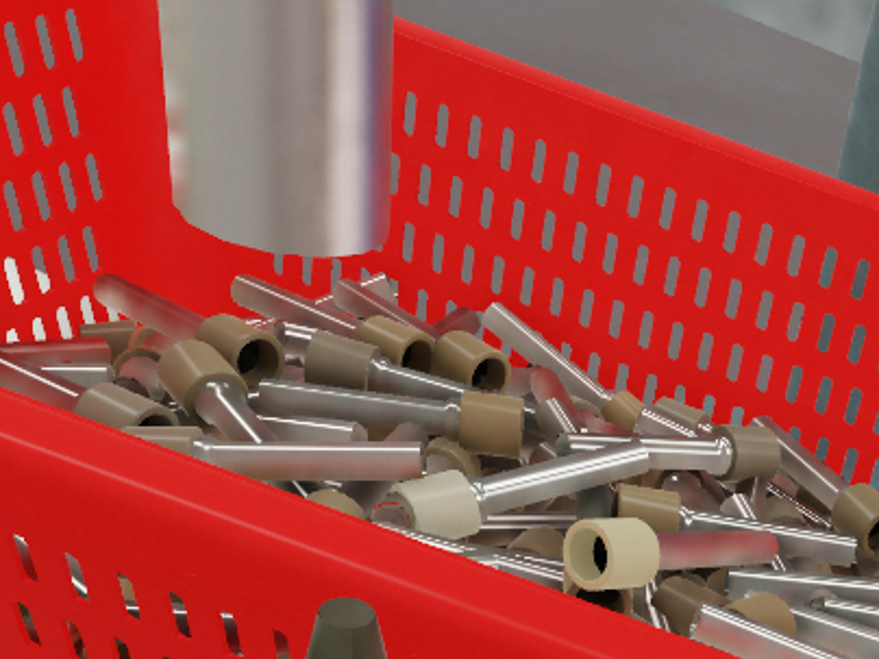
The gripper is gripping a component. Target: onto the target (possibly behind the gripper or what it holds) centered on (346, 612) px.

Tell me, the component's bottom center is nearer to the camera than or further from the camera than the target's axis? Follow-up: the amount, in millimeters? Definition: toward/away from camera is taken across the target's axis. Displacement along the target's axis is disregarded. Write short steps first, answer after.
Bottom at (285, 215), target at (346, 612)
Gap along the axis ≈ 28.9 mm
Pushed straight on, it lands at (297, 597)
Its miss has a component of 13.6 px further from the camera
Scale that way ≈ 7.87 px/mm
Offset = 13.6 / 7.87 = 1.7 mm
Answer: 1.7 mm further

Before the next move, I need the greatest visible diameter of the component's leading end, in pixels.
215

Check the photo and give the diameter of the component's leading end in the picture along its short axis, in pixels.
74

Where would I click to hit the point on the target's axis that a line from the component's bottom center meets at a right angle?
(344, 235)

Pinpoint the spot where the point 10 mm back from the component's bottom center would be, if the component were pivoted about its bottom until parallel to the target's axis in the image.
(280, 43)
